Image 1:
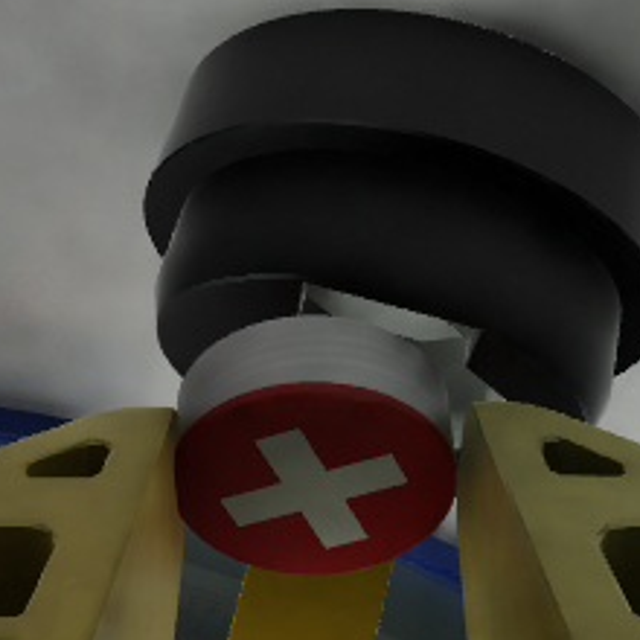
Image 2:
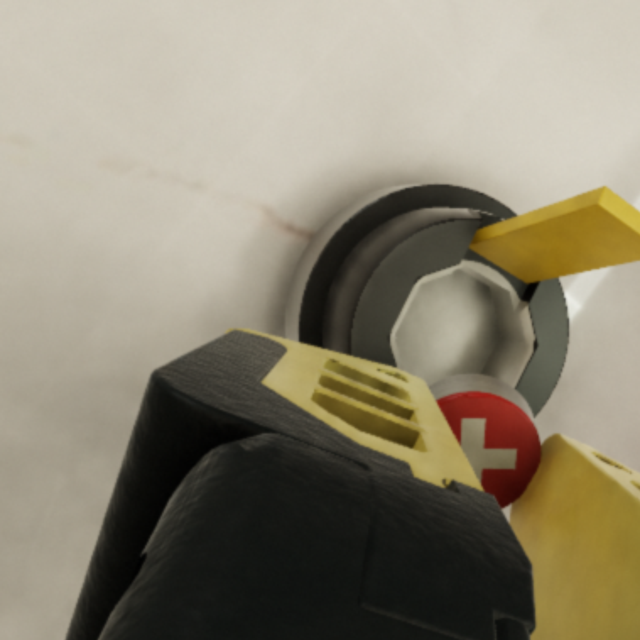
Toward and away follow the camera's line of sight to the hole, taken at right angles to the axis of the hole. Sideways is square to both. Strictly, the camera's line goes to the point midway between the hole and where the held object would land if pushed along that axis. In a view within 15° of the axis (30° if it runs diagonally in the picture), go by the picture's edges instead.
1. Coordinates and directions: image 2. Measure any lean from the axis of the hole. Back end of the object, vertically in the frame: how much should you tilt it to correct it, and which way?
20°, up

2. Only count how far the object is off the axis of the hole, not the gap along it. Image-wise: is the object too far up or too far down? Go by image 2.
Too far down

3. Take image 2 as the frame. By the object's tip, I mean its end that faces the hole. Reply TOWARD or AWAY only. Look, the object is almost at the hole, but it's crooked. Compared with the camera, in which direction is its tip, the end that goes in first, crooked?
AWAY
